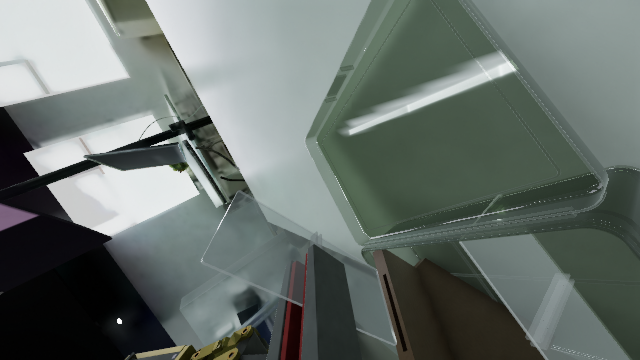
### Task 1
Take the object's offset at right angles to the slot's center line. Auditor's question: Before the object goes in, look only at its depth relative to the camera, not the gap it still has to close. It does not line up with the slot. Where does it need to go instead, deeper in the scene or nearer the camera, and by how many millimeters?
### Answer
Deeper in the scene, 3.3 mm
